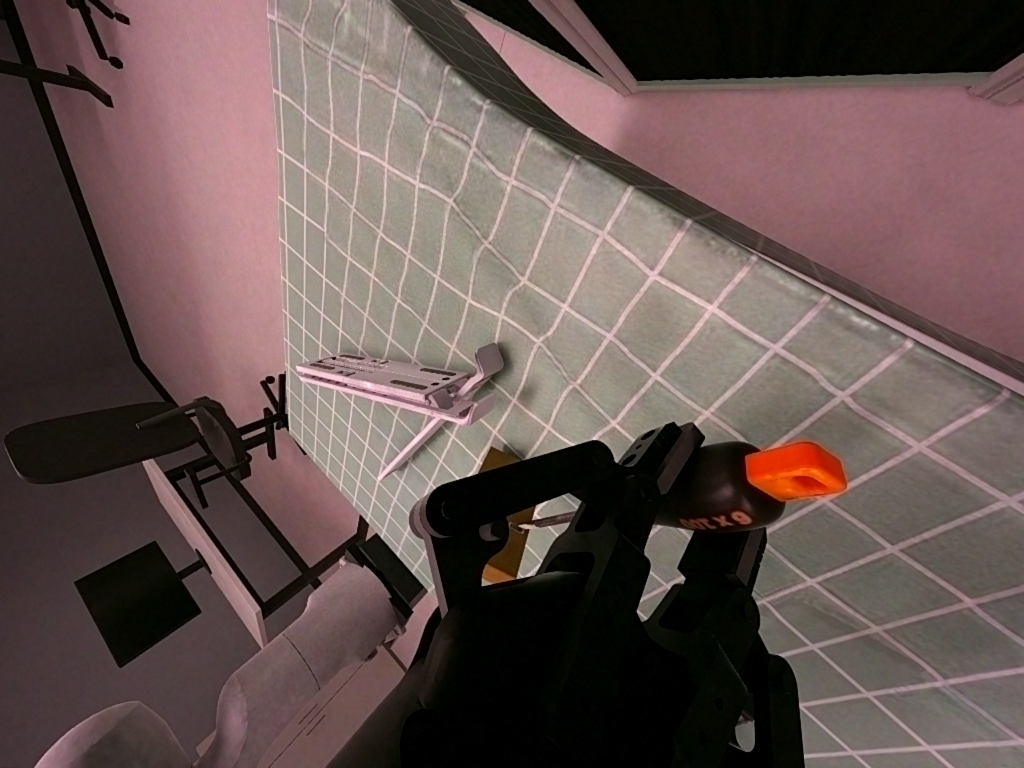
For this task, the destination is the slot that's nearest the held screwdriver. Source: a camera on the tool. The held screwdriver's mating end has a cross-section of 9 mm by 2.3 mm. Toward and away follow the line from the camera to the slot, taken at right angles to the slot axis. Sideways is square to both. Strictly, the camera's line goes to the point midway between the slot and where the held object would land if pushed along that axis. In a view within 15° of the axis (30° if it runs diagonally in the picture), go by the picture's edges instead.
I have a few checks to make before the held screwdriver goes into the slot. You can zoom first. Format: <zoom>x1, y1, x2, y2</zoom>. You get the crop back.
<zoom>480, 470, 580, 570</zoom>
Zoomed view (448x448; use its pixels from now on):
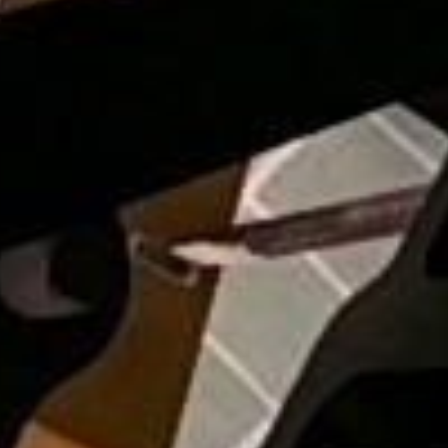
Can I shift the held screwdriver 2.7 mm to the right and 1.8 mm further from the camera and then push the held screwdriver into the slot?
Not yet. That move goes the wrong way. Tilt the held screwdriver's rear end 17 deg to the left and 15 deg further from the camera, pivoting on its leading end. Twist it 10 deg clockwise, as seen from its rear end. Shift the held screwdriver 2.7 mm to the left and 1.8 mm further from the camera. Then push it straight in.
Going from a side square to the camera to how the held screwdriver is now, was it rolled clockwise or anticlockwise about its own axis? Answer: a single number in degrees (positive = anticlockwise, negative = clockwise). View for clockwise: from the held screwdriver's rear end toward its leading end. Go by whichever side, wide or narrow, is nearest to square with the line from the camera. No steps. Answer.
-28
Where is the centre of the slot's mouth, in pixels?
(163, 259)
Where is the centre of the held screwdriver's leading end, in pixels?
(186, 255)
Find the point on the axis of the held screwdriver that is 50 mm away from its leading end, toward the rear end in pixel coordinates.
(343, 223)
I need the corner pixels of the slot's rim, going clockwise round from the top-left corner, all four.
(138, 235), (194, 263), (188, 283), (132, 255)
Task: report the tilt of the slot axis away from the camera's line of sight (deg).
36 deg
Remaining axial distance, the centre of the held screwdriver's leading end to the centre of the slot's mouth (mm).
7.6 mm
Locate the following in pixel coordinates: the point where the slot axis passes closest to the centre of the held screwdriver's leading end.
(179, 237)
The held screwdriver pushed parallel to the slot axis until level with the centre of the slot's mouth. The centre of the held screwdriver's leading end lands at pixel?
(170, 277)
